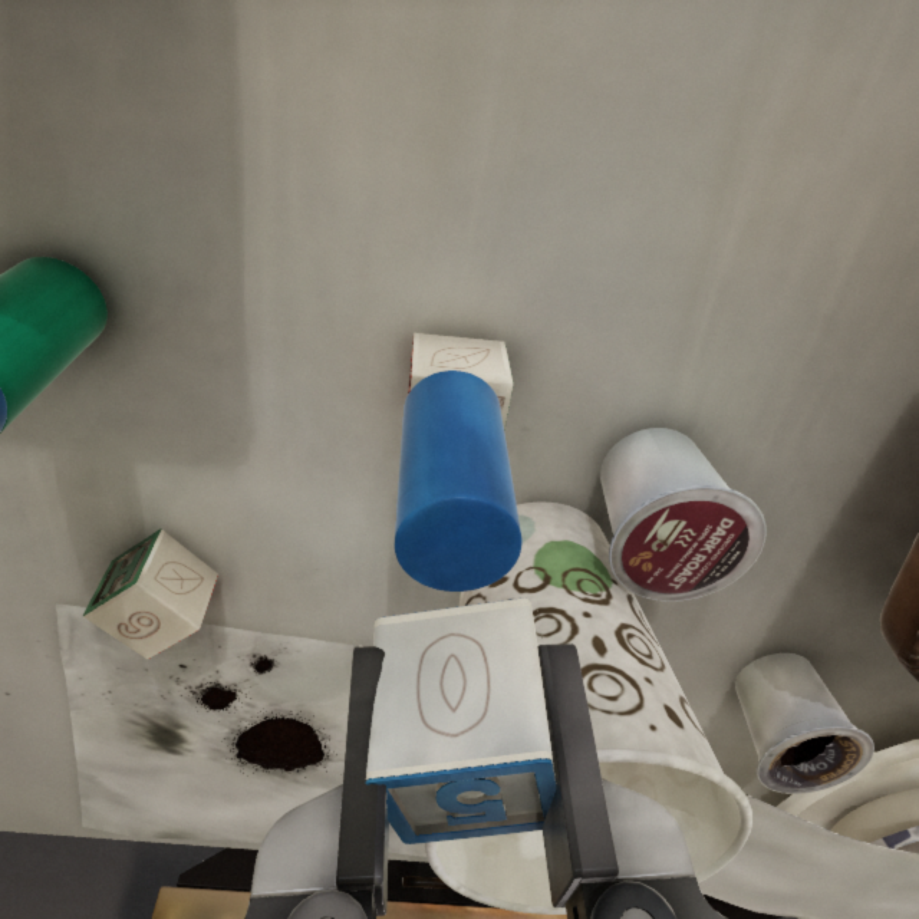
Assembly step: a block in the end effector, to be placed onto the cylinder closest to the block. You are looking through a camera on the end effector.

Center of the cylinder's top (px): x=458, y=547
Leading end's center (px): x=463, y=649
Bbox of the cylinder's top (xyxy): [393, 498, 522, 593]
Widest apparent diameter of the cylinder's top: 129 px
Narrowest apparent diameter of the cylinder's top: 95 px
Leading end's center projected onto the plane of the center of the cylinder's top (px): x=458, y=557
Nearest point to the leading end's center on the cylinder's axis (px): x=463, y=639
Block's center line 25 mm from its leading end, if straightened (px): x=469, y=769

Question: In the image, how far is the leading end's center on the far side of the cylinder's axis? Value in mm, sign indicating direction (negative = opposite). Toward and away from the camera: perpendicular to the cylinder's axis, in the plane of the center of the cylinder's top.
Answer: 3

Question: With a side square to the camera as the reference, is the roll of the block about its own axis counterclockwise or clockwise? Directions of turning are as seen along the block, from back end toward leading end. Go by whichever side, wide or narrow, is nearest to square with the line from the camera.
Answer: Counterclockwise

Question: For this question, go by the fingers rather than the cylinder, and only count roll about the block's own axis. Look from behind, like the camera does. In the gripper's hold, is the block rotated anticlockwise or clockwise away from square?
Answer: It's rotated anticlockwise by 12 degrees.

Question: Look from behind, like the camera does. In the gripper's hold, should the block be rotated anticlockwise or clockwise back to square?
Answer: It should be rotated clockwise by 12 degrees.

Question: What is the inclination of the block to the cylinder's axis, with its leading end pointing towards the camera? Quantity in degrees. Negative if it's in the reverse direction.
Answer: 9

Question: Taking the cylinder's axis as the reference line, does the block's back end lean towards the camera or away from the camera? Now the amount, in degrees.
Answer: Away, 9 degrees
